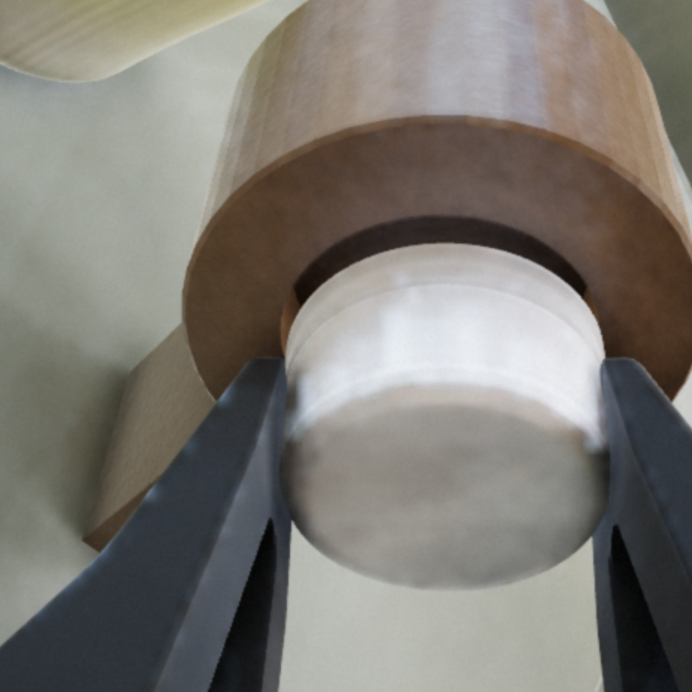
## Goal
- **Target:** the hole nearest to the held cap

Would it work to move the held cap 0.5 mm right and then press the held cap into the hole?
Not yet. That move goes the wrong way. Shift the held cap 0.5 mm left. Then slide it straight in.
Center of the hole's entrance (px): [437, 342]
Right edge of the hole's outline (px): [598, 342]
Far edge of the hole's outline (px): [437, 447]
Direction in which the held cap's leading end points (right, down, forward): [0.07, -0.68, 0.73]
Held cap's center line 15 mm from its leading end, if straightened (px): [442, 480]
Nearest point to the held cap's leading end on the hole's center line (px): [437, 362]
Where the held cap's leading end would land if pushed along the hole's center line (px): [442, 344]
